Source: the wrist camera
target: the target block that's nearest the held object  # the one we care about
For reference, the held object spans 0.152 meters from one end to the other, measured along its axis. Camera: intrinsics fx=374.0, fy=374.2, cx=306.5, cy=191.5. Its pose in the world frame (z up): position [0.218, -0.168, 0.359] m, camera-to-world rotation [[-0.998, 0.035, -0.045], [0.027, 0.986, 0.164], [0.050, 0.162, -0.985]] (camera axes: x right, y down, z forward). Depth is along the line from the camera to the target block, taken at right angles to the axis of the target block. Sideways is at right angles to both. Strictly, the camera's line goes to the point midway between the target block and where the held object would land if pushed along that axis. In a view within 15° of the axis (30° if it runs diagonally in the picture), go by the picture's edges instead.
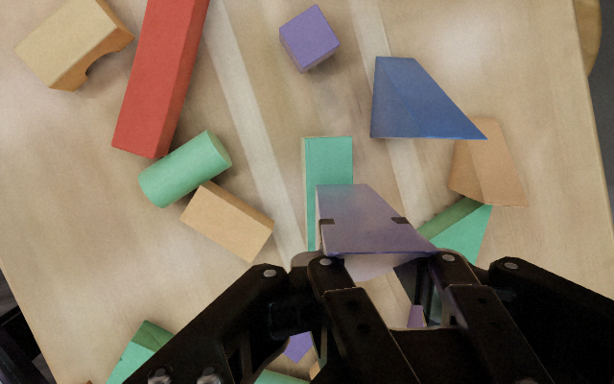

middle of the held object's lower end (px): [340, 233]
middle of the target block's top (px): [330, 233]
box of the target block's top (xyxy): [304, 135, 354, 324]
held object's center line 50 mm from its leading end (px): [350, 256]
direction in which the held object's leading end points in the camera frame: [-0.04, -0.17, 0.98]
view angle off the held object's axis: 18 degrees

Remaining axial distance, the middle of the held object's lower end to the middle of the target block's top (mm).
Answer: Unclear from this far: about 0 to 21 mm. A closer look would help.
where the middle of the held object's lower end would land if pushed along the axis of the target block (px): [337, 227]
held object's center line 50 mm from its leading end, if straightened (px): [351, 256]

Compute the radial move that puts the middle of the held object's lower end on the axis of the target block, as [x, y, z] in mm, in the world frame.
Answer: [5.5, 4.7, 0.0]

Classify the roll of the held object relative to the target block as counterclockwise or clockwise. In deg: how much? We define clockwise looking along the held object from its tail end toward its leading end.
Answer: clockwise, 1 degree

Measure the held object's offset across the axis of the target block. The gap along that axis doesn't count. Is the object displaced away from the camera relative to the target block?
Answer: No

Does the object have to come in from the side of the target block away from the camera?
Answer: No

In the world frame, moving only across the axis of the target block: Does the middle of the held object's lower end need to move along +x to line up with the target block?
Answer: yes

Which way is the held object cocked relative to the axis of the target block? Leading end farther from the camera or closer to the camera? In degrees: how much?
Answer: 0 degrees

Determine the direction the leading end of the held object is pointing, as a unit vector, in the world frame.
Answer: [-0.01, -0.01, -1.00]

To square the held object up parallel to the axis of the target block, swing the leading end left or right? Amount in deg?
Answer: left, 1 degree

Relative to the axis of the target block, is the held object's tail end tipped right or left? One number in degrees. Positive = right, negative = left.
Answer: -1

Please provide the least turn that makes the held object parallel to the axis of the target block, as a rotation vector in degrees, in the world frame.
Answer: [1, -1, 0]

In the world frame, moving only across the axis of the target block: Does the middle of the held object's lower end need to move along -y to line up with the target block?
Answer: no
